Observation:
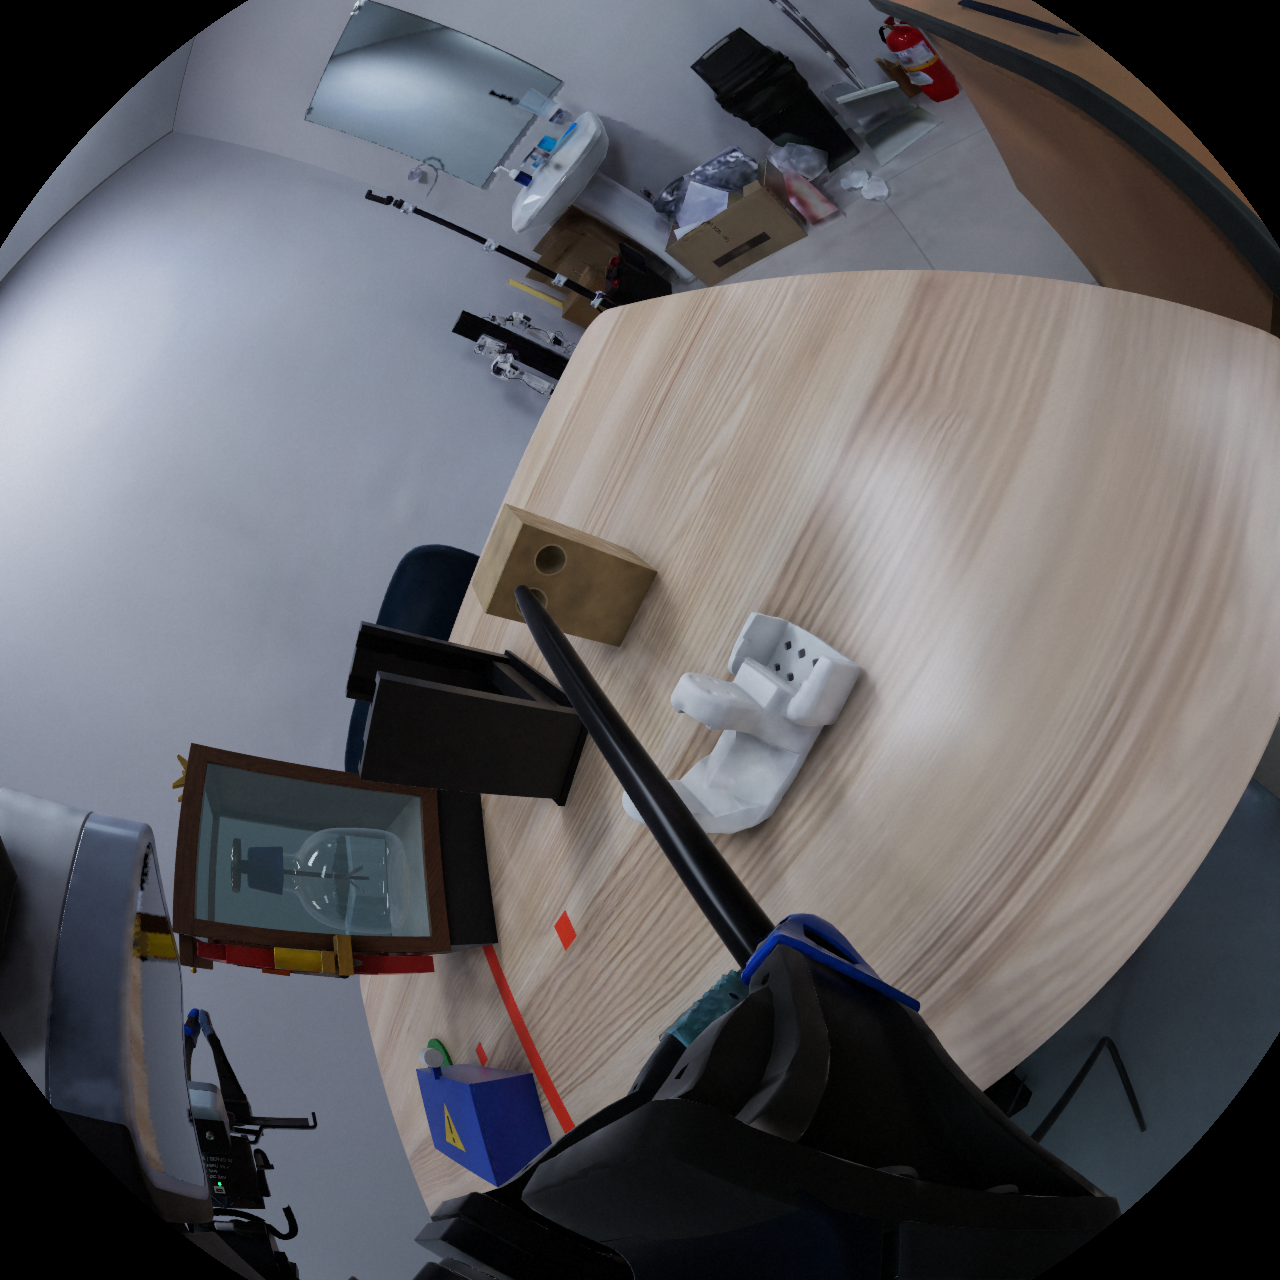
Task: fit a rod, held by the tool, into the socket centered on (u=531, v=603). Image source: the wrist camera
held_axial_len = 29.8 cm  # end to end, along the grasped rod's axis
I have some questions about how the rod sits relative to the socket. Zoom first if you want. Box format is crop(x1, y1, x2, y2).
crop(440, 510, 560, 630)
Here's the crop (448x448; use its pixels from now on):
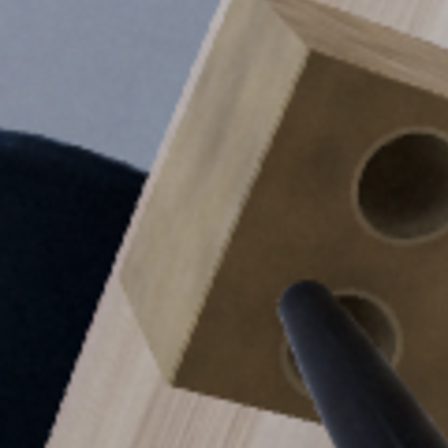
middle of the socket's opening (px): (342, 347)
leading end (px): (302, 300)
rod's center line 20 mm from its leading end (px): (343, 366)
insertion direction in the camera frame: [-0.45, -0.48, 0.75]
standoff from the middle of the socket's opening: 15.9 mm
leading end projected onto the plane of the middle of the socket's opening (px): (272, 253)
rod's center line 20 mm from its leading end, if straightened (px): (346, 367)

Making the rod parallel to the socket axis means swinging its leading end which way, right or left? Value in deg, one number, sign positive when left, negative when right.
+1

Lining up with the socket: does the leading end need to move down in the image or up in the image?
down

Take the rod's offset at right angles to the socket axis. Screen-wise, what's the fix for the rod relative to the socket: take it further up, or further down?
Take it further down on the screen.
